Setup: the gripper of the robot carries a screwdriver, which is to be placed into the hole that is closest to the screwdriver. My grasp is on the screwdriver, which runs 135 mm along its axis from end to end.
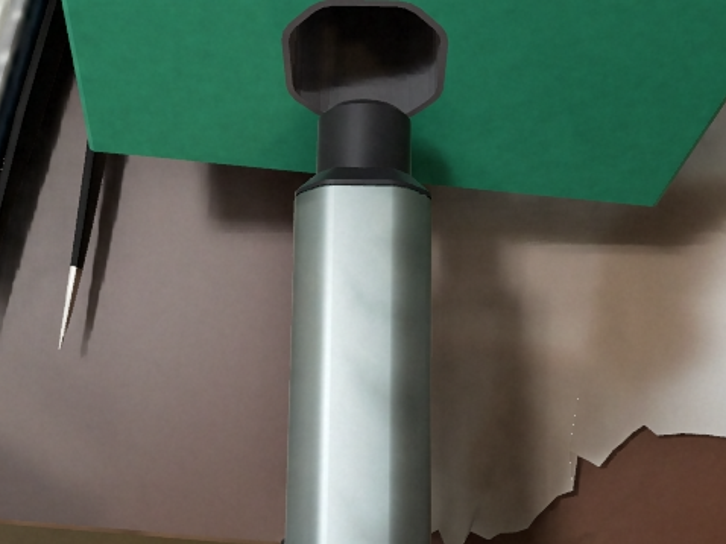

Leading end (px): (364, 116)
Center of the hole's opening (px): (364, 65)
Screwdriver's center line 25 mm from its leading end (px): (361, 310)
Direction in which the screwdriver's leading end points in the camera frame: [0.01, -0.98, 0.18]
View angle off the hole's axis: 45°
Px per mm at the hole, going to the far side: 6.0
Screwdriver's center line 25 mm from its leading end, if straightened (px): (361, 286)
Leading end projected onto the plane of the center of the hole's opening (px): (365, 96)
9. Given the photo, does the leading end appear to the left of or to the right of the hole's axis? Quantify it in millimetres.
0 mm
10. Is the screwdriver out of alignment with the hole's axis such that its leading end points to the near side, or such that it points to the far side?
Near side
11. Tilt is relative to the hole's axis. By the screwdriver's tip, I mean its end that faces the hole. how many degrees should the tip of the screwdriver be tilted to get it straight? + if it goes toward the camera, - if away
-17°
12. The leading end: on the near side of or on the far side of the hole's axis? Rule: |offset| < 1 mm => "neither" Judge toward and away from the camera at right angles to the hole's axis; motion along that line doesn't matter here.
Far side
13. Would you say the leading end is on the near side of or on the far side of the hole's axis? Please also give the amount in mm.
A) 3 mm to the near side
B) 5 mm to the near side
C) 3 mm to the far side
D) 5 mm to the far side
D
